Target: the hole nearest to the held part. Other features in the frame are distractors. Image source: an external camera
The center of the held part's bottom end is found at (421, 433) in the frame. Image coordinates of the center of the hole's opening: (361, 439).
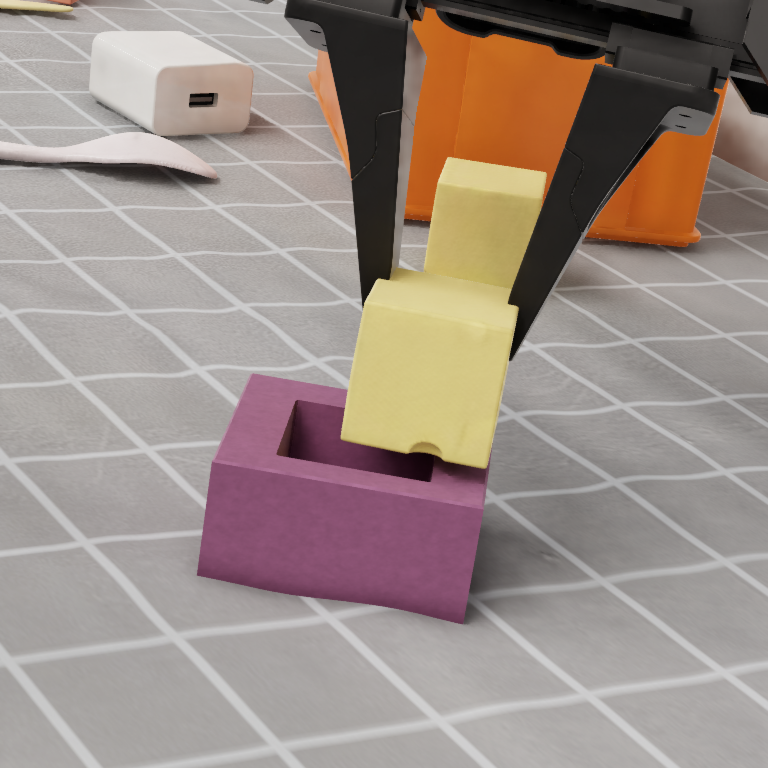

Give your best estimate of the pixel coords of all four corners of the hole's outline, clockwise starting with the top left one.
(296, 399), (441, 424), (430, 482), (275, 455)

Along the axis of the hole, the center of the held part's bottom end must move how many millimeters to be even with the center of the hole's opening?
4 mm

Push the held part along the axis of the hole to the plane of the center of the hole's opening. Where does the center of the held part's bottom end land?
(418, 448)

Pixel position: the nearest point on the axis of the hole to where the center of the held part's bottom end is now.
(363, 424)

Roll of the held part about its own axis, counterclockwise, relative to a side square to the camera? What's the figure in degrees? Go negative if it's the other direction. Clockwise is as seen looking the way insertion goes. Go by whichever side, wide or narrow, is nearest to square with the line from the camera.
-4

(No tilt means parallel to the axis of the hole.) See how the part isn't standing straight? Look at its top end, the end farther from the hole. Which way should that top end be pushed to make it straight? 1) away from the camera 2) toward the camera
2

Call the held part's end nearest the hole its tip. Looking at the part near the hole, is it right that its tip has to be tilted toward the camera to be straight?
No

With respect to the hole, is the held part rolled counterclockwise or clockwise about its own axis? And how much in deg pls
3 deg clockwise

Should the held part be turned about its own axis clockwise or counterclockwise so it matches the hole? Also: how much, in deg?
3 deg counterclockwise

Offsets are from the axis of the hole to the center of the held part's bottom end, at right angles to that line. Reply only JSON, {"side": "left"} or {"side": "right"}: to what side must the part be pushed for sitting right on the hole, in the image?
{"side": "left"}

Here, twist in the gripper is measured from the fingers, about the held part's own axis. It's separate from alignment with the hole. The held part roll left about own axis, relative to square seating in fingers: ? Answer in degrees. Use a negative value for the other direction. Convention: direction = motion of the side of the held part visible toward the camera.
-1
